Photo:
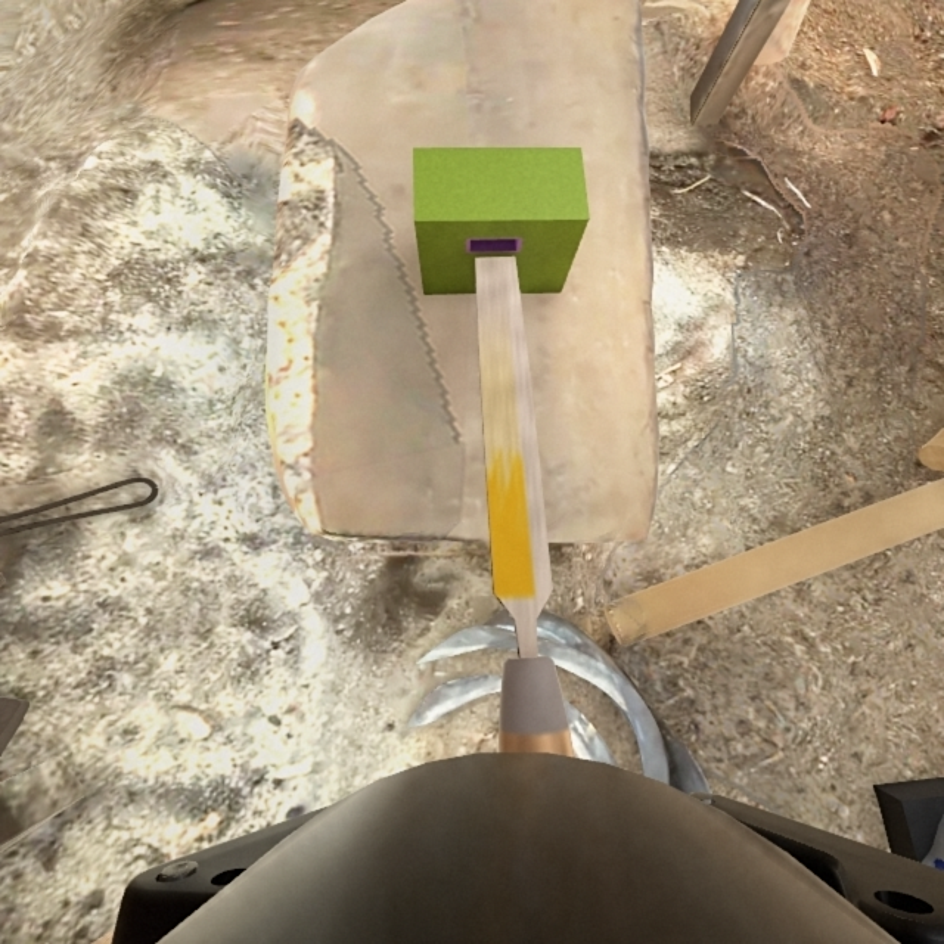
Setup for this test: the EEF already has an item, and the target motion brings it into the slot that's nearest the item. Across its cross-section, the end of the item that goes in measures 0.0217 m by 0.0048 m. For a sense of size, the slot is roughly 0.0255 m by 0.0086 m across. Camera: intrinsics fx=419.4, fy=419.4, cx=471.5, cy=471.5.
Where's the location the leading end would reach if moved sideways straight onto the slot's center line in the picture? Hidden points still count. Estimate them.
(494, 263)
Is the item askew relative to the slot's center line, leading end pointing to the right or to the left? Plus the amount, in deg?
1 degree left
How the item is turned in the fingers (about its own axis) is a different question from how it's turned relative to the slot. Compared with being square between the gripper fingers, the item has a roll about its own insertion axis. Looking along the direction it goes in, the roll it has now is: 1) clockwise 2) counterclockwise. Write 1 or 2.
1
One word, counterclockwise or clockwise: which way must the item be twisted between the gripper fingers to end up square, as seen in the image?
counterclockwise
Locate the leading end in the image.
(494, 260)
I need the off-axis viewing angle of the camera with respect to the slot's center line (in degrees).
50
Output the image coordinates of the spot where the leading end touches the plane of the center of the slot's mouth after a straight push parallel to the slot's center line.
(493, 241)
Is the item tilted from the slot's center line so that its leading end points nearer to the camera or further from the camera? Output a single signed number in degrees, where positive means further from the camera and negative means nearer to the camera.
10
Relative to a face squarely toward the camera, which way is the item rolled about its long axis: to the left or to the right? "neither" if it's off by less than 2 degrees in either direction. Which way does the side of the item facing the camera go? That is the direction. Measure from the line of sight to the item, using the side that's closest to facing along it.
Right
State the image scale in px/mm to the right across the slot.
1.9
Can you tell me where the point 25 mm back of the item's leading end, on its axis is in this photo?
(498, 297)
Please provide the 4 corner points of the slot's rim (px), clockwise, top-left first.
(470, 239), (518, 239), (516, 251), (469, 251)
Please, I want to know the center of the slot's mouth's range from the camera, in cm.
25.6 cm
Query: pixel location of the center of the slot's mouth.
(493, 245)
